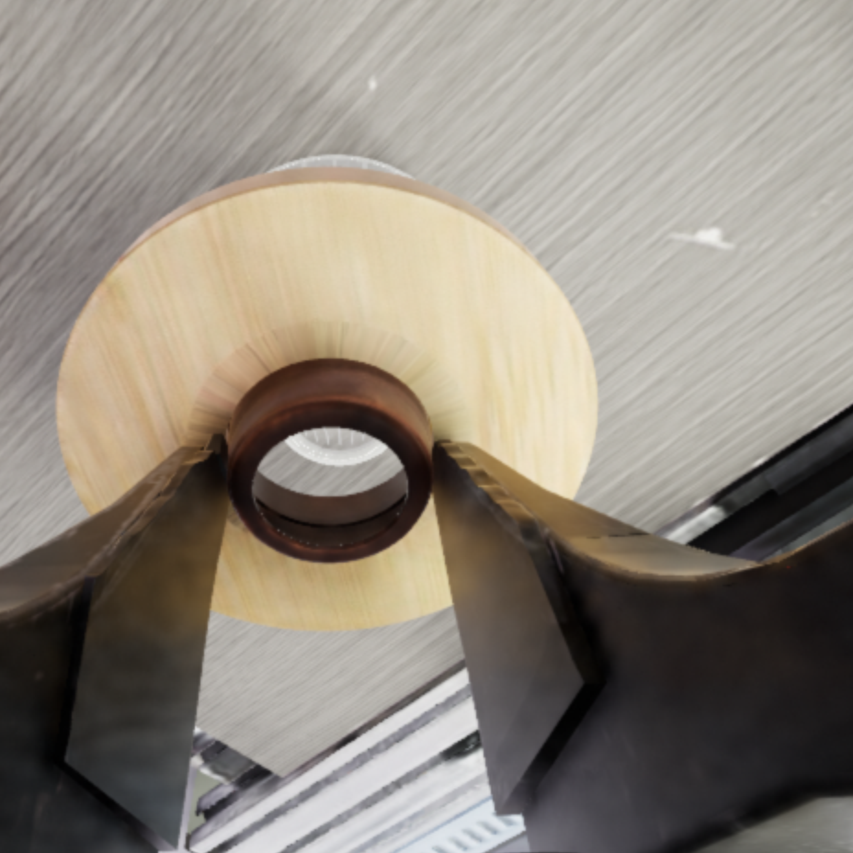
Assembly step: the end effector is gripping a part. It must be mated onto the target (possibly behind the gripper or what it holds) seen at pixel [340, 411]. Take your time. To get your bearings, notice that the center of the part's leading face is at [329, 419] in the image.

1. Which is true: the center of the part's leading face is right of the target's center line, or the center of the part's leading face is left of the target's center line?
Left
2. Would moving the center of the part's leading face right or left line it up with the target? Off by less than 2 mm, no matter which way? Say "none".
Right
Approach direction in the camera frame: [-0.03, -0.45, 0.89]
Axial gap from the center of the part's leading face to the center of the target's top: 4 mm
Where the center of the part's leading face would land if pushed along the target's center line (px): [329, 411]
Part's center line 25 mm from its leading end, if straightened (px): [330, 481]
